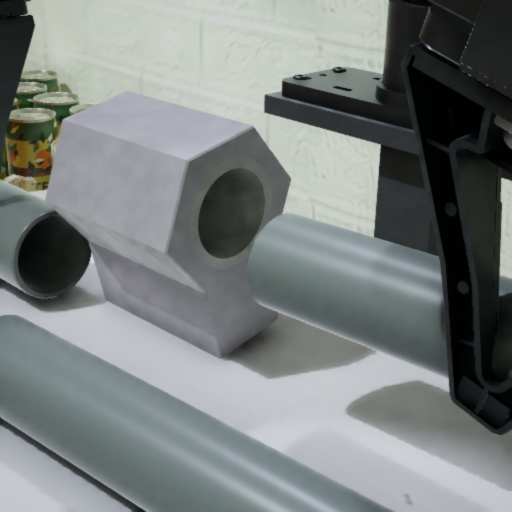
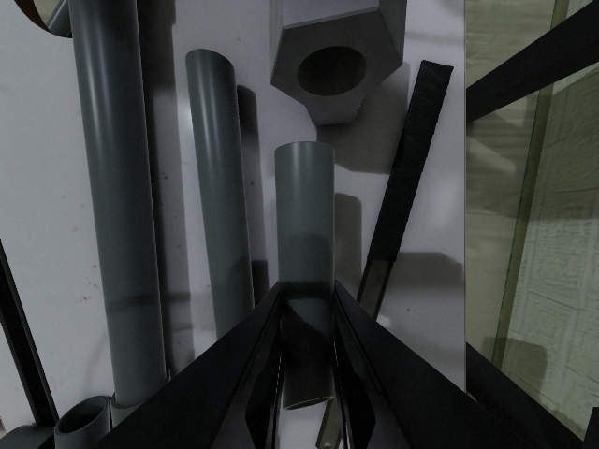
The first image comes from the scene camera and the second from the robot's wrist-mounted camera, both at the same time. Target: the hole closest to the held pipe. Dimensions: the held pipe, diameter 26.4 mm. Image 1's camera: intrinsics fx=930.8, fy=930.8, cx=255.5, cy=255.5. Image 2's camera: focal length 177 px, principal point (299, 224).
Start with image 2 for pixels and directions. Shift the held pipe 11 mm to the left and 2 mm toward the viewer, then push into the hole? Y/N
No. That move goes the wrong way. Shift the held pipe 11 mm to the right and 2 mm toward the viewer. Then slide it straight in.
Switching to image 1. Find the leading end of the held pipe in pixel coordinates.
(279, 260)
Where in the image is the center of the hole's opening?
(232, 213)
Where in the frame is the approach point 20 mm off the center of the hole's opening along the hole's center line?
(282, 232)
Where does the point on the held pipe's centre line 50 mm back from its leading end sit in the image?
(438, 315)
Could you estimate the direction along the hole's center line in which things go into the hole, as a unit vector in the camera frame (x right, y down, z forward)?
[-0.72, -0.29, 0.64]
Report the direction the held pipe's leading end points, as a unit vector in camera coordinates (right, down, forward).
[-0.73, -0.26, 0.63]
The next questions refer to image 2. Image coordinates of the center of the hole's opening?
(331, 75)
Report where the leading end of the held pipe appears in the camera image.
(304, 152)
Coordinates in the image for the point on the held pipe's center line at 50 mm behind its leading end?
(306, 261)
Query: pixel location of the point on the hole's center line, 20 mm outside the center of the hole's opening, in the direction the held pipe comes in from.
(329, 127)
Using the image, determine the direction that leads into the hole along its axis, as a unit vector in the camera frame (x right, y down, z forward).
[0.00, -0.99, -0.13]
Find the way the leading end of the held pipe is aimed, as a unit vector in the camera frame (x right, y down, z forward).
[-0.02, -0.99, -0.10]
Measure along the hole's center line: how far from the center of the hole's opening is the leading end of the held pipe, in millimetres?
29 mm
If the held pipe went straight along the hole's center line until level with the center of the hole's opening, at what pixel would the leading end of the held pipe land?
(304, 80)
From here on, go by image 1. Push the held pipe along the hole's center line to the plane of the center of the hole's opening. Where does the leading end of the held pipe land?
(206, 231)
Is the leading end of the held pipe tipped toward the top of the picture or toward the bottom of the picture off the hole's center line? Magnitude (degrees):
Down, 2°
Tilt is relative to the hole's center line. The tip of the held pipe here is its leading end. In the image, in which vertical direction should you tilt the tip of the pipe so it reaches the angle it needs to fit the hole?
Up
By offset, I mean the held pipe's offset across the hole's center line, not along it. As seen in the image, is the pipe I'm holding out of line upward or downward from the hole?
downward
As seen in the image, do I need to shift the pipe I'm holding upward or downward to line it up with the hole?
upward
